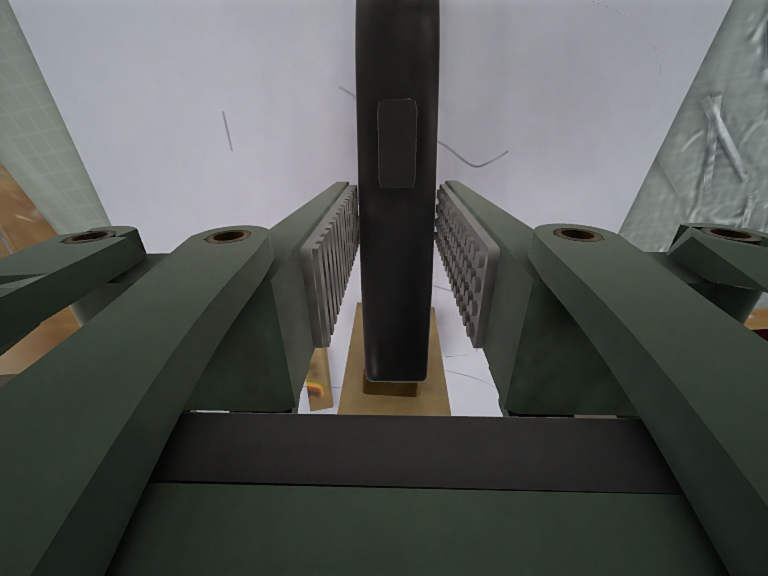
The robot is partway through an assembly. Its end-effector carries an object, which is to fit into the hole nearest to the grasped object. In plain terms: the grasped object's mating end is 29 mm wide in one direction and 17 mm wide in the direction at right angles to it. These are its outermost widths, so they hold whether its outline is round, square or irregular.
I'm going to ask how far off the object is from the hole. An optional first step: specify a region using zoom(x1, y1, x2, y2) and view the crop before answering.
zoom(190, 150, 570, 530)
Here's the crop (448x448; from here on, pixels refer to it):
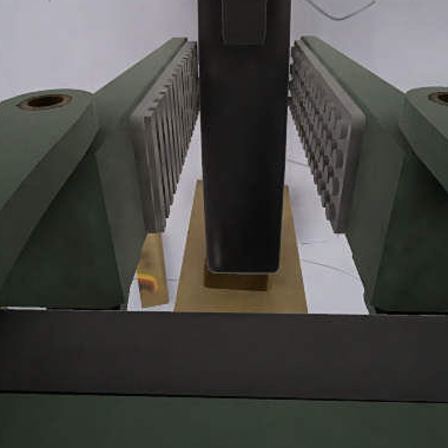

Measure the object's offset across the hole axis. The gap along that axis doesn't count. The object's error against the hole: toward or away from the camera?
Toward

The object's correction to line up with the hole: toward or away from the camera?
Away

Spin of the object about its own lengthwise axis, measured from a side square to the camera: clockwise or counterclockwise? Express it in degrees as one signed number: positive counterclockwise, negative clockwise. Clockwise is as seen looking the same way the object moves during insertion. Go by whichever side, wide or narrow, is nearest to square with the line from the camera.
+1

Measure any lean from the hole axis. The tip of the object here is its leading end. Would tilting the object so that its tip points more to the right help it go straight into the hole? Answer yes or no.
no

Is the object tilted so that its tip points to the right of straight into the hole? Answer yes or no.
yes

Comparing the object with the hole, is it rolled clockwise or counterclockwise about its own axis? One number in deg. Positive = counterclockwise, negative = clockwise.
0

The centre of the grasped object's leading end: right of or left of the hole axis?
right

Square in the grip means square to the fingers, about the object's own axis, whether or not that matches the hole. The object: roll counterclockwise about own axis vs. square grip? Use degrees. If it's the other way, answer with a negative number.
0

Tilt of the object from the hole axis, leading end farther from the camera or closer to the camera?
closer

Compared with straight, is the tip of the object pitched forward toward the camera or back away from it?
The tip is pitched forward toward the camera.
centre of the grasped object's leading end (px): [242, 260]
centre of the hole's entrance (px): [237, 272]
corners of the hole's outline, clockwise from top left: [204, 254], [270, 258], [273, 292], [201, 287]
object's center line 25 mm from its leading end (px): [243, 210]
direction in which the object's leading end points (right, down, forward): [0.02, 0.89, 0.45]
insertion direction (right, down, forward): [-0.04, 0.83, 0.56]
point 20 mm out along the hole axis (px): [240, 239]
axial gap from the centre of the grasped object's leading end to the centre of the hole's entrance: 9.5 mm
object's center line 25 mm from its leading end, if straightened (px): [247, 215]
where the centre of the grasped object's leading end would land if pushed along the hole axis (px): [241, 275]
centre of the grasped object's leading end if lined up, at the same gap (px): [238, 257]
